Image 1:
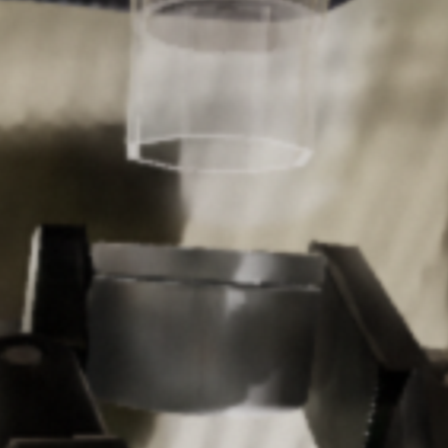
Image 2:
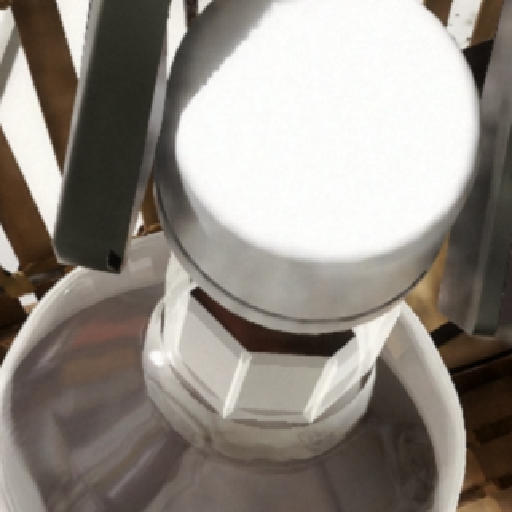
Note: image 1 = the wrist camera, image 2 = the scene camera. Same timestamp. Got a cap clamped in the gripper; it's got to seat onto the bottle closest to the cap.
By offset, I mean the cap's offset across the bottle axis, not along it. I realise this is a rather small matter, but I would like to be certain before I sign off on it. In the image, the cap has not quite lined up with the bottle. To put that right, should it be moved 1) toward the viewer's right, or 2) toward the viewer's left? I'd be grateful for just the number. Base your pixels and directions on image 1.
1
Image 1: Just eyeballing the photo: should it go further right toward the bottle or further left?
It should go further right.
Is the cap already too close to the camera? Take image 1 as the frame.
Yes
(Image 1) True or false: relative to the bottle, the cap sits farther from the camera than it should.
False
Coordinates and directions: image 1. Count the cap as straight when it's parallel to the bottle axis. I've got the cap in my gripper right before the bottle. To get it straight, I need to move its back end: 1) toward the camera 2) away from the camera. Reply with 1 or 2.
1
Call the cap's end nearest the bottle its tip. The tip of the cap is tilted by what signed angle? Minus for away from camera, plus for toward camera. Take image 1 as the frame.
+7°
